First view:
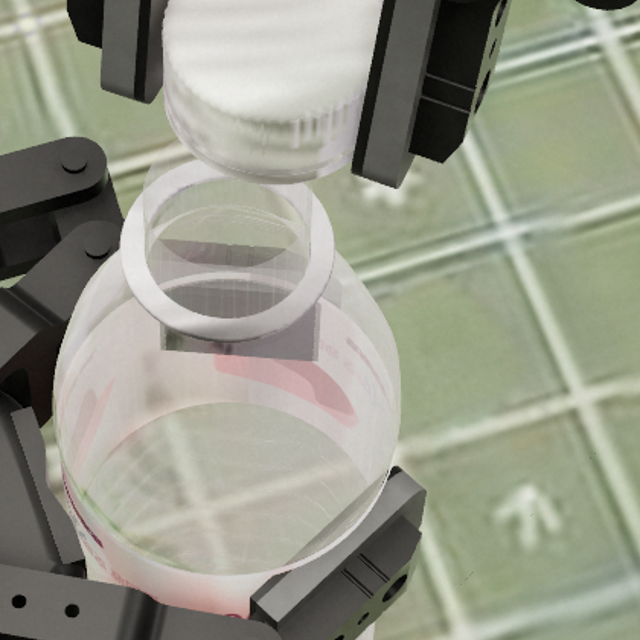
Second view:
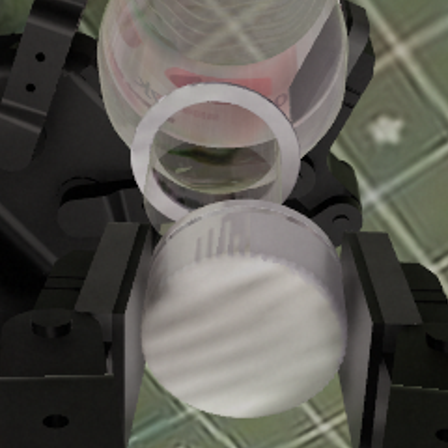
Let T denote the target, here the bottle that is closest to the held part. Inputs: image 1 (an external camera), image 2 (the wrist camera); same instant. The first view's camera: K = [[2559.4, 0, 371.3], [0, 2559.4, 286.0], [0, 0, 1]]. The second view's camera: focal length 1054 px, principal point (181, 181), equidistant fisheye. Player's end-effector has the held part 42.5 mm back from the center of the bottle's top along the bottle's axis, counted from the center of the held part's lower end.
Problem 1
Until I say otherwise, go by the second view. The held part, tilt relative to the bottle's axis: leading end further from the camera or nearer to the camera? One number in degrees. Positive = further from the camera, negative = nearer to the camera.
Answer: +1.0
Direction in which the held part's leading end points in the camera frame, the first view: [-0.05, 0.52, 0.85]
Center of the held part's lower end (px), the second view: (245, 282)
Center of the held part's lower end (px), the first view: (274, 93)
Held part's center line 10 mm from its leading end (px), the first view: (276, 50)
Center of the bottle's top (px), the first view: (227, 245)
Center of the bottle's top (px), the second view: (215, 160)
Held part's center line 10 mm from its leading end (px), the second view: (244, 320)
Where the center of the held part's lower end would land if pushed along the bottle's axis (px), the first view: (269, 248)
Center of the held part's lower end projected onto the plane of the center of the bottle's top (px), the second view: (247, 154)

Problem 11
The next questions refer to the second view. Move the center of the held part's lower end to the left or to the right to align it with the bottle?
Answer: Left

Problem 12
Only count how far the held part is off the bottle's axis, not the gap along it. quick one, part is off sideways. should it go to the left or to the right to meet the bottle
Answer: to the left

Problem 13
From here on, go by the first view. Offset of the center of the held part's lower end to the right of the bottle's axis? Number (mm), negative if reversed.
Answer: +6.5
